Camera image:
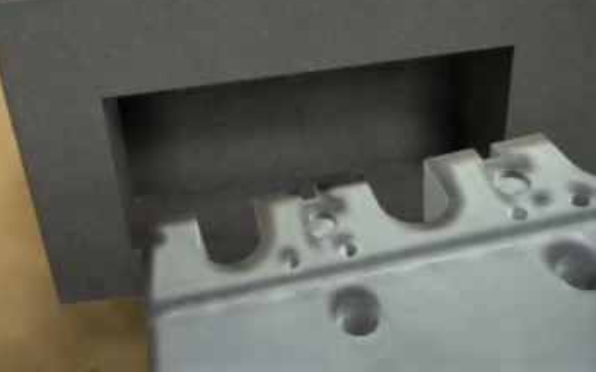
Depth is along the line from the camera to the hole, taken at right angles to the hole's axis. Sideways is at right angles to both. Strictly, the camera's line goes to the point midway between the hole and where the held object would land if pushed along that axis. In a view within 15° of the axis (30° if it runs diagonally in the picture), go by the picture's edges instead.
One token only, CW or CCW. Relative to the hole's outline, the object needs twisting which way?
CW
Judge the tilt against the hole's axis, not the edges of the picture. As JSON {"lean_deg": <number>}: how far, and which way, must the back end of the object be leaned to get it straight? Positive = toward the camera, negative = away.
{"lean_deg": 12}
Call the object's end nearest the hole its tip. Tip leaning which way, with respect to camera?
Toward the camera.
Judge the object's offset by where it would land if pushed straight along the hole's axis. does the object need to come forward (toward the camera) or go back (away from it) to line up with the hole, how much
forward, 4 mm
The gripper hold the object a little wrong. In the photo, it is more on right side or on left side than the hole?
Right side
